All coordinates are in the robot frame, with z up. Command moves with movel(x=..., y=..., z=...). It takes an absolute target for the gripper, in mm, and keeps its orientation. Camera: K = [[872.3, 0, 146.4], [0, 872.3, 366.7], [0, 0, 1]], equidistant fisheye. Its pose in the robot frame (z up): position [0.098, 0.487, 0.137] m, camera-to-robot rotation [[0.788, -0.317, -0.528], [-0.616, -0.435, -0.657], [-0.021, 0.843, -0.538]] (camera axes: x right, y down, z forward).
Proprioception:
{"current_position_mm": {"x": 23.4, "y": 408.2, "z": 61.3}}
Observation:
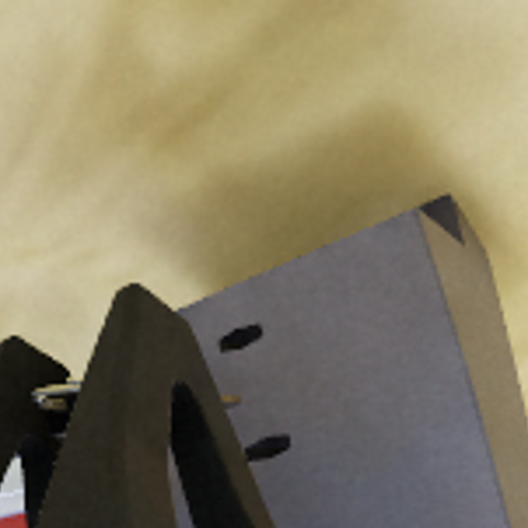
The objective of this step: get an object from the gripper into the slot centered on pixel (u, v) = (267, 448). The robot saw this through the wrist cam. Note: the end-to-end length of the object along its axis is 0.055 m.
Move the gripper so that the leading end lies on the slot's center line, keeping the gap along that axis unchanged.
movel(x=23.5, y=404.9, z=69.4)
